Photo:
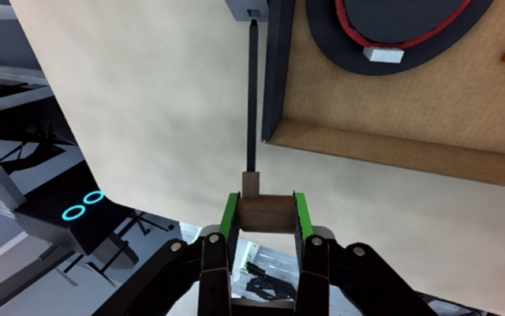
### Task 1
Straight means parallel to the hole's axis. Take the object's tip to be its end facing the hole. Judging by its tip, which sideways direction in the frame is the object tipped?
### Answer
Left
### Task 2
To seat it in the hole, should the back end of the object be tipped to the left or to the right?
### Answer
left
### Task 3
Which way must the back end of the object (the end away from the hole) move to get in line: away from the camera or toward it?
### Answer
Away from the camera
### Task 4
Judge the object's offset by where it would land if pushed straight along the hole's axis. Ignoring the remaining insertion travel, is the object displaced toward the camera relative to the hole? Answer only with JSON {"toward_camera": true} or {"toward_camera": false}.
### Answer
{"toward_camera": true}
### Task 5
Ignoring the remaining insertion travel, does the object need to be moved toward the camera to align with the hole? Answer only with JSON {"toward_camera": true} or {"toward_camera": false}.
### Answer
{"toward_camera": false}
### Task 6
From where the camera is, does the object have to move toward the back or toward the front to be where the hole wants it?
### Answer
back
